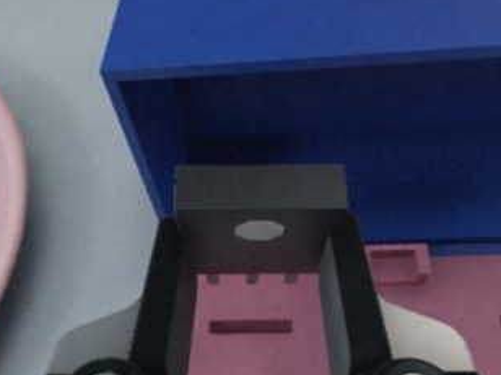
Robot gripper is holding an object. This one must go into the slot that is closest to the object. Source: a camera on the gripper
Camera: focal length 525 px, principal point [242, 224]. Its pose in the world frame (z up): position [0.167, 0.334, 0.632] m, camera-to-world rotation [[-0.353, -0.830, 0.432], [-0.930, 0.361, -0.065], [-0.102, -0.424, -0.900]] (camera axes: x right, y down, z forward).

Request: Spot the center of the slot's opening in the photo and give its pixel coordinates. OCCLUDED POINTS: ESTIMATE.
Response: [250, 326]

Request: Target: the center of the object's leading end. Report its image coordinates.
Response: [251, 282]

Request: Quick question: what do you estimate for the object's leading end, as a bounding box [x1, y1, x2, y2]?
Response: [210, 279, 291, 286]

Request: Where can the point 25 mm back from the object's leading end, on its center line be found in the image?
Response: [254, 248]

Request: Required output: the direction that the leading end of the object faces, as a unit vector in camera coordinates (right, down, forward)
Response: [-0.02, 0.41, 0.91]

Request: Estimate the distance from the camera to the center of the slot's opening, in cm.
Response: 15.9 cm

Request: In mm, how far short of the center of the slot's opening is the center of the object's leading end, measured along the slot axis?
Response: 20 mm

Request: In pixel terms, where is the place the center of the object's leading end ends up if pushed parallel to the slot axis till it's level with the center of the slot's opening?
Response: [257, 304]

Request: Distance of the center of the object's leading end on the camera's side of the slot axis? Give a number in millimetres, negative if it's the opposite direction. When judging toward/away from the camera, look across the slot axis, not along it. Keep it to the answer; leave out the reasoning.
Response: -6

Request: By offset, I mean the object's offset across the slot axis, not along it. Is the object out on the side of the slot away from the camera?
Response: Yes

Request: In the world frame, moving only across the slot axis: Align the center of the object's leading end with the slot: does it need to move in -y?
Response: No

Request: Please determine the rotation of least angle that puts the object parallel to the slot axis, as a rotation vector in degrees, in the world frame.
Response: [-6, 3, 0]

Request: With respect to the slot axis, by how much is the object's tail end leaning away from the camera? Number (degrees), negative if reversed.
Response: -3

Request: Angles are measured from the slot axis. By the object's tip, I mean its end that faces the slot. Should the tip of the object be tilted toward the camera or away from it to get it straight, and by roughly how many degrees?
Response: Toward the camera, 3°

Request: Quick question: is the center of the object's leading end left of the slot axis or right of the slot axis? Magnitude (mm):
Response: 4 mm right

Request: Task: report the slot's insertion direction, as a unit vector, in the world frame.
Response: [0.00, 0.00, -1.00]

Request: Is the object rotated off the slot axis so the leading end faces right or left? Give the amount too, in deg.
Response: 6 degrees left
